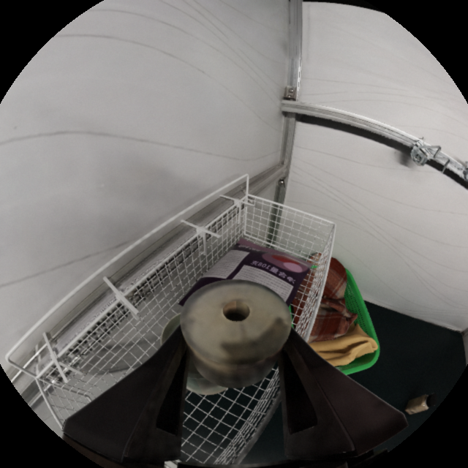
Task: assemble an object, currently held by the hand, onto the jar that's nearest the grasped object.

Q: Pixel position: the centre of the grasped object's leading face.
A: (234, 349)
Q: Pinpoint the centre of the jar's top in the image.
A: (194, 339)
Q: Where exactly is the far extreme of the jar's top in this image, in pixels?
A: (190, 309)
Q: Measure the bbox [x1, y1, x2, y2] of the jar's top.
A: [160, 309, 231, 373]
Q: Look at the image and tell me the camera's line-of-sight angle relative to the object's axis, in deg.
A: 29°
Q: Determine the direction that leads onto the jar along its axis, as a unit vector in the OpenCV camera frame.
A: [-0.03, 0.80, 0.61]
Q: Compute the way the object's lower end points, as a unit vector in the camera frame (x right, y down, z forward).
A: [-0.02, 0.90, 0.43]
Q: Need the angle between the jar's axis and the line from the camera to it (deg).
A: 22°
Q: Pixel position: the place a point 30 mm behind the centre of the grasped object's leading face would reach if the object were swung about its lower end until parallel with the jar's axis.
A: (236, 330)
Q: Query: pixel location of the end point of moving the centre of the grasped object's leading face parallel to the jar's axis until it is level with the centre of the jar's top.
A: (234, 351)
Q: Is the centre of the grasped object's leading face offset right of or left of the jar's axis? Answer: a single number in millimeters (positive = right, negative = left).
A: 22.2
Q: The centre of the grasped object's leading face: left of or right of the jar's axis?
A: right
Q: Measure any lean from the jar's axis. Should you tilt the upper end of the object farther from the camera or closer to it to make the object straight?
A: closer
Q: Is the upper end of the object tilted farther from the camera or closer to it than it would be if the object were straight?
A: farther
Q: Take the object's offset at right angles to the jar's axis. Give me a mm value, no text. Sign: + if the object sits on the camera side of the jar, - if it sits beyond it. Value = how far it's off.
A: 13.2
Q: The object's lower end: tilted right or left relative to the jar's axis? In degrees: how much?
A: left, 3°
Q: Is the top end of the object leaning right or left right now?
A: Right
